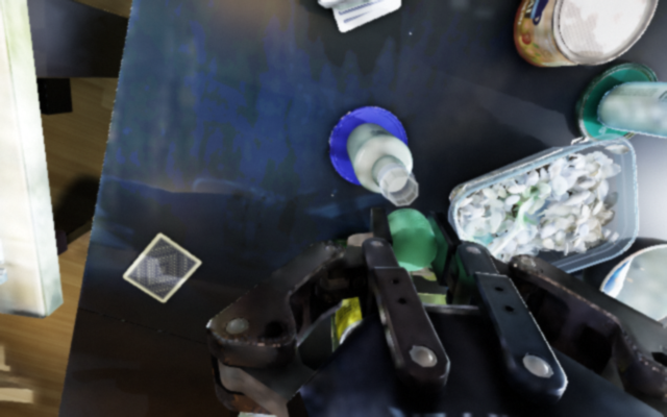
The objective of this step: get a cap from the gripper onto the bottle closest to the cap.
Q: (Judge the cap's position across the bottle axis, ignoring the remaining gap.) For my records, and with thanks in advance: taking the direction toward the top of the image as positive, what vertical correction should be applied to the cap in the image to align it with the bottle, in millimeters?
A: +9 mm

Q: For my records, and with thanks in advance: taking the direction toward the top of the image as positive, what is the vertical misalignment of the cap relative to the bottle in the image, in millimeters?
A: -9 mm

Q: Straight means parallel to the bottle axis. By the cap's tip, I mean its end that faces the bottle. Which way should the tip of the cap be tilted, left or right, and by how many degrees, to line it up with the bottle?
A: Left, 6 degrees

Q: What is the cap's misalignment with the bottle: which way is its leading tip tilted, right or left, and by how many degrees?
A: Right, 6 degrees

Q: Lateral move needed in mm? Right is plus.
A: 7 mm

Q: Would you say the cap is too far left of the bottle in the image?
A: Yes
